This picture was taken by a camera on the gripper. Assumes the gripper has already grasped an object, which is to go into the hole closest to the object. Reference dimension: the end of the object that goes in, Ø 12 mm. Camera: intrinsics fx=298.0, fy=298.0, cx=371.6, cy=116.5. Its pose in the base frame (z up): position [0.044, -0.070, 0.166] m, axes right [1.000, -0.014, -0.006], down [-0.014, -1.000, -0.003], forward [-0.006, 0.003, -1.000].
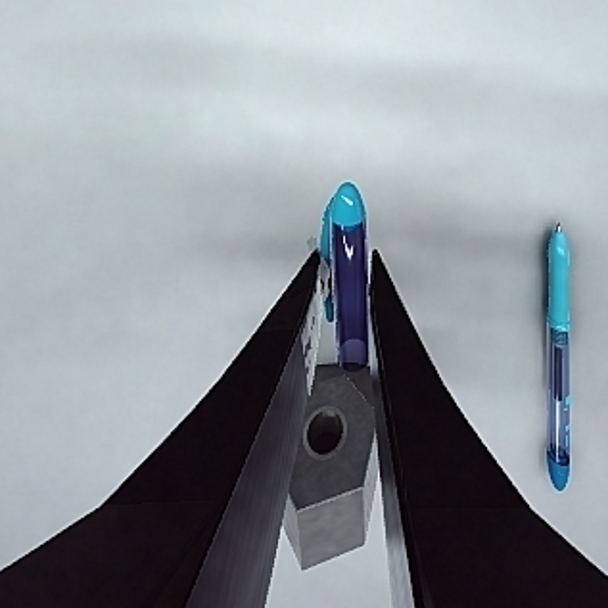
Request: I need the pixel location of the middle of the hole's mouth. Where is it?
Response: [325, 431]
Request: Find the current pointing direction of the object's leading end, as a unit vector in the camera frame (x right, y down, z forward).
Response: [0.01, 0.96, 0.28]
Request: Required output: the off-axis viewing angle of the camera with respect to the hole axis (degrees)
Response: 32°
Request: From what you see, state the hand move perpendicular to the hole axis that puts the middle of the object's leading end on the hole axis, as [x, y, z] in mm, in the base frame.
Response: [-11.0, -0.6, 2.9]
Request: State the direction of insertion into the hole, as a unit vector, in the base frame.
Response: [0.00, -0.98, -0.21]
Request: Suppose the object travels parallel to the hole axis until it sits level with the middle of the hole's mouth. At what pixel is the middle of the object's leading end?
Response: [355, 420]
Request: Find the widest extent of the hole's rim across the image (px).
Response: 44 px
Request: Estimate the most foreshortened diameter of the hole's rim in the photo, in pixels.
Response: 34 px
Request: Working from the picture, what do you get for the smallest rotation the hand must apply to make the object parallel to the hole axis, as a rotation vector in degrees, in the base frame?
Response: [-4, 0, 0]
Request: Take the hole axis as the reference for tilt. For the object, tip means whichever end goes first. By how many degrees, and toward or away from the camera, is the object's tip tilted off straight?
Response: 4 degrees, away from the camera.
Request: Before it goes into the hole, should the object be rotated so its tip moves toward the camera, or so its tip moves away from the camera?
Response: It should be rotated so its tip moves toward the camera.
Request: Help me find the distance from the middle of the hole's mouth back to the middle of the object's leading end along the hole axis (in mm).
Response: 31 mm
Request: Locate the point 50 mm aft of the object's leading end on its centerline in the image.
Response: [349, 233]
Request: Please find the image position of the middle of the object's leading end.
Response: [353, 353]
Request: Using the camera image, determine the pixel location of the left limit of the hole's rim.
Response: [307, 434]
